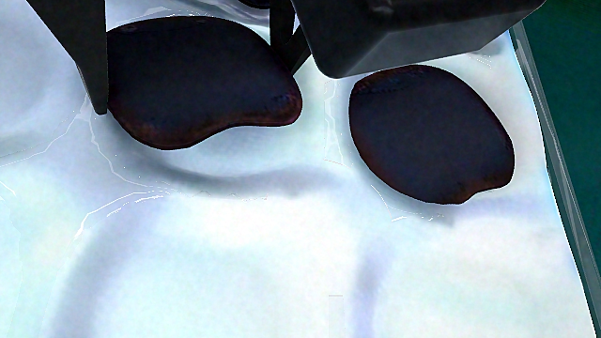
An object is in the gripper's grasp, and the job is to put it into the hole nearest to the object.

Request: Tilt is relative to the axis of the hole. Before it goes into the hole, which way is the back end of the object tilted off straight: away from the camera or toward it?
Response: The back end is tilted 11° away from the camera.
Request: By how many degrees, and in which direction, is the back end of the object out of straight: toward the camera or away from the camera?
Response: 11°, away from the camera
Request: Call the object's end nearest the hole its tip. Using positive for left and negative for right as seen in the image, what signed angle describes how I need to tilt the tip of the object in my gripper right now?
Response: -3°
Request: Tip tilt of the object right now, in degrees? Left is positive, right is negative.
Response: +3°
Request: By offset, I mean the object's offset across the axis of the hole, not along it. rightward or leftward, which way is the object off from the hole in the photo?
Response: leftward
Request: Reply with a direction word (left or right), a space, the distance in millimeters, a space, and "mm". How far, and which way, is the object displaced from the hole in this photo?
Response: left 4.3 mm
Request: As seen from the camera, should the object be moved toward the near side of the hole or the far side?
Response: far
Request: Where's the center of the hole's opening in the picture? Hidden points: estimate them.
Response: (208, 93)
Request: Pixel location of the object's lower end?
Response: (199, 78)
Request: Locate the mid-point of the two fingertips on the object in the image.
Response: (196, 86)
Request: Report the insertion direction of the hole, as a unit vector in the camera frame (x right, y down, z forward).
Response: [-0.19, 0.52, 0.83]
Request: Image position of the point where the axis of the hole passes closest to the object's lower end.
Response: (210, 75)
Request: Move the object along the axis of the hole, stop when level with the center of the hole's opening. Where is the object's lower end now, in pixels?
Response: (198, 96)
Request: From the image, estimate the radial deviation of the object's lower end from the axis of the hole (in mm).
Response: 4.9 mm
